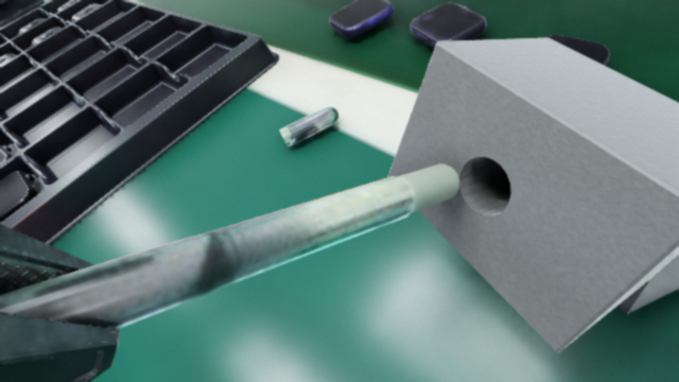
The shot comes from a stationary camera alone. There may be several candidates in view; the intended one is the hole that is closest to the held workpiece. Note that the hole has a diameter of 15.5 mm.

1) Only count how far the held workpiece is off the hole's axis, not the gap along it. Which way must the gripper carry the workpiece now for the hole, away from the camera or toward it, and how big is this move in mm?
Toward the camera, 7.6 mm.
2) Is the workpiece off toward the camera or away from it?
away
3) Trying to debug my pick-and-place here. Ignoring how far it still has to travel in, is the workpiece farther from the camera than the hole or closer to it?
Farther
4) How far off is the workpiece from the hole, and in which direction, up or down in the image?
4.4 mm up
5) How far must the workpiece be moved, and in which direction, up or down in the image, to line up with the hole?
4.4 mm down
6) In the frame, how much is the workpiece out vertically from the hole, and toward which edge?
4.4 mm, toward the top edge
